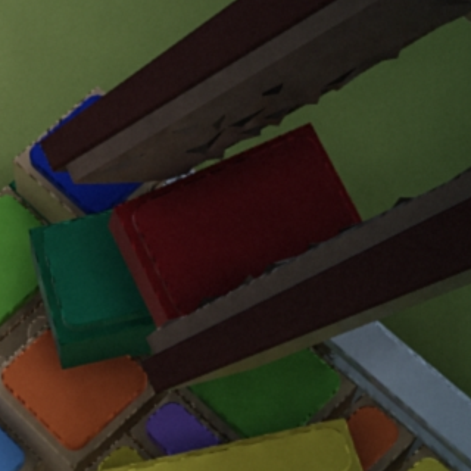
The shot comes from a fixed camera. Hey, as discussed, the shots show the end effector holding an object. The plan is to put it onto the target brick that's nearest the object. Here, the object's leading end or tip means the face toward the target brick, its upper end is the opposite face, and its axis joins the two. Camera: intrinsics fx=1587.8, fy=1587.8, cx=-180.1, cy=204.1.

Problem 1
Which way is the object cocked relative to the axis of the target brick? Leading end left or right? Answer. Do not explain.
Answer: Left

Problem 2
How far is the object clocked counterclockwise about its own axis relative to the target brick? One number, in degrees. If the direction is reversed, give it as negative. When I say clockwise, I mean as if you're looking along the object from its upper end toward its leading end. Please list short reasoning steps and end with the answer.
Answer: Across its leading end, its midline runs from (201, 185) to (262, 307)
Matched to the target brick, that would run from (213, 181) to (250, 311)
So it's rolled about 11° counterclockwise
Answer: 11

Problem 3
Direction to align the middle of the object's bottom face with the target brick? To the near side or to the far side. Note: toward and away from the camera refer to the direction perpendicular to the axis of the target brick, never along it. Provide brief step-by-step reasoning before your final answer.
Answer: Leading end at (231, 245), target brick at (173, 249)
Gap along the axis ≈ 4.5 mm
Pushed straight on, it lands at (229, 261)
Its miss has a component of 5.7 px to the near side
Scale that way ≈ 7.69 px/mm
Offset = 5.7 / 7.69 = 0.7 mm
Answer: Far side

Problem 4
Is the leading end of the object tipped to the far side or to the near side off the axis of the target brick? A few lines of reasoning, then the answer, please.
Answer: Leading end at (231, 245)
10 mm back along its center line: (244, 226)
If it were straight, that would be at (237, 208)
The difference has a component of 16.7 px to the near side
At about 8.22 px/mm, that's 16.7 / 8.22 = 2.0 mm
Its upper end leans asin(2.0 / 10) = 12° that way, so its leading end points to the far side
Answer: Far side

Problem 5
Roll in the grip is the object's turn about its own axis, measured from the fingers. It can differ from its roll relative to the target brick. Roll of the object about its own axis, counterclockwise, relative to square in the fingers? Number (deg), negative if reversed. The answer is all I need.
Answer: 1

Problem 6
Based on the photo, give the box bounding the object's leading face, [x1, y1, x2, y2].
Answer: [108, 144, 358, 348]

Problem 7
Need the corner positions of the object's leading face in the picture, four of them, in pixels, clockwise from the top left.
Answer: (108, 225), (295, 144), (358, 266), (167, 348)

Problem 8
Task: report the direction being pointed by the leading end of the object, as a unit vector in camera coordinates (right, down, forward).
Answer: [0.11, 0.23, 0.97]

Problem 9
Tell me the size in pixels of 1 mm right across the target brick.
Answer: 8.6

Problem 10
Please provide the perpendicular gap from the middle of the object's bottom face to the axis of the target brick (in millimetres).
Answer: 6.6
